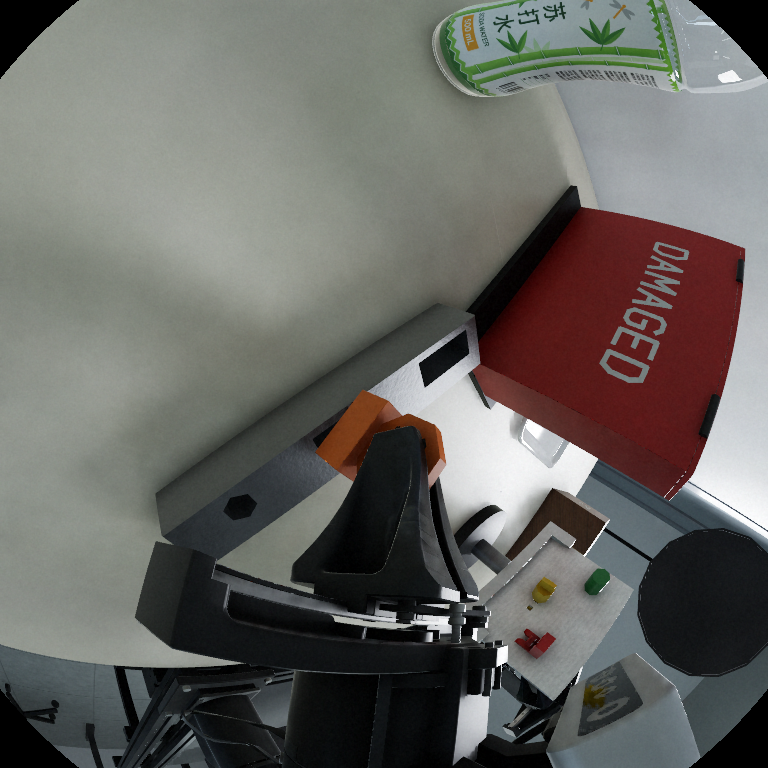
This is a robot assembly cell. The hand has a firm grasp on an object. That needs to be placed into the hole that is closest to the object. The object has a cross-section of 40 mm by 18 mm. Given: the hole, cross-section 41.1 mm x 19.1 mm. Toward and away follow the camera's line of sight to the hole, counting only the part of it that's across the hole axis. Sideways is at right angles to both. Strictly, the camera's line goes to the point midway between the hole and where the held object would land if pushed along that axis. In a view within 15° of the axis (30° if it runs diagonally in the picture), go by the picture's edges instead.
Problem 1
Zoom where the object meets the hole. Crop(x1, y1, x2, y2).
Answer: crop(260, 370, 450, 560)
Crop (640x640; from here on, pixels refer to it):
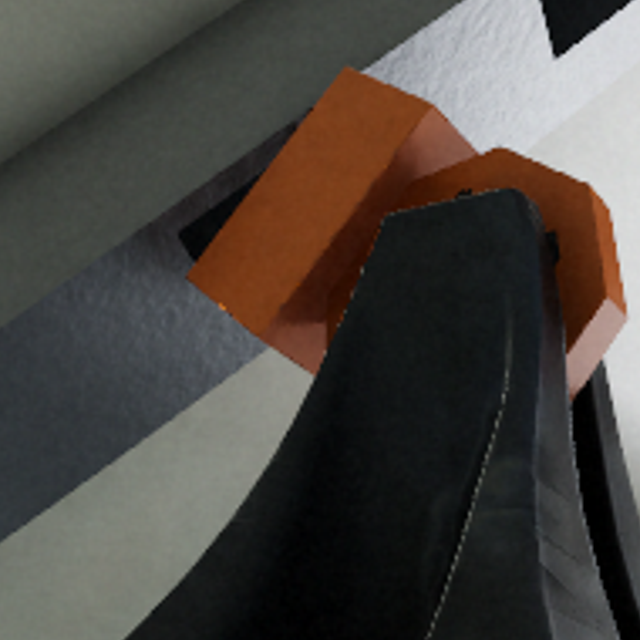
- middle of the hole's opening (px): [304, 197]
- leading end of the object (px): [300, 200]
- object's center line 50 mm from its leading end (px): [526, 335]
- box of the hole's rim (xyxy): [175, 82, 419, 308]
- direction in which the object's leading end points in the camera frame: [-0.62, -0.23, 0.75]
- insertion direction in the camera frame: [-0.59, -0.39, 0.71]
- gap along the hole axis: 4.6 mm
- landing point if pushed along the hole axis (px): [285, 185]
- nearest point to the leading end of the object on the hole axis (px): [319, 211]
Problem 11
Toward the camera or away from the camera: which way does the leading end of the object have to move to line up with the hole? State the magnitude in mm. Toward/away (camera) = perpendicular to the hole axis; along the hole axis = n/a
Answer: away, 4.8 mm
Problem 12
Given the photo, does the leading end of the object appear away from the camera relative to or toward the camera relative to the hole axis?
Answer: toward
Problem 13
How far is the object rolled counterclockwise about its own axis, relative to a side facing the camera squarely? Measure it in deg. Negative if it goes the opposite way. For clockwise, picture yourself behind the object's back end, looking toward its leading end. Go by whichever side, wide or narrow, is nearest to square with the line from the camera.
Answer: -6.8
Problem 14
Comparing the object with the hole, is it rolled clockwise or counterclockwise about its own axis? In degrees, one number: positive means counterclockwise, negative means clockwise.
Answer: 16.5
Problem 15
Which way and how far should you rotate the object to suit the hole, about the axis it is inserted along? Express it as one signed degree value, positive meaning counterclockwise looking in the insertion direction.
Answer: -16.5°
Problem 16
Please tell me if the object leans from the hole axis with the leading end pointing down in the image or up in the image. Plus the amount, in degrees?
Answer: down, 7.5°
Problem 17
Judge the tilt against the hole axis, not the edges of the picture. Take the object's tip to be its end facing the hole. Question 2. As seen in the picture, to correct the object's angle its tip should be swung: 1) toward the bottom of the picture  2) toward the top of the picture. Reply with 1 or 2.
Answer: 2
